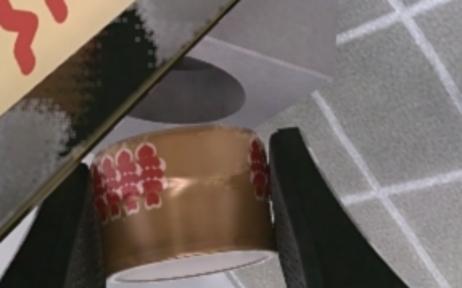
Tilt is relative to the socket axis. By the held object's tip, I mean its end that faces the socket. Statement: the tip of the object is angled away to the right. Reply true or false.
false
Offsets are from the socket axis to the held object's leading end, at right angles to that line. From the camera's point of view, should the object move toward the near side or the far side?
Toward the far side.
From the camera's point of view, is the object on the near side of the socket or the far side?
The near side.
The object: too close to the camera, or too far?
Too close
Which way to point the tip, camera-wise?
Away from the camera.
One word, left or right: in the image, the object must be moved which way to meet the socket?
left
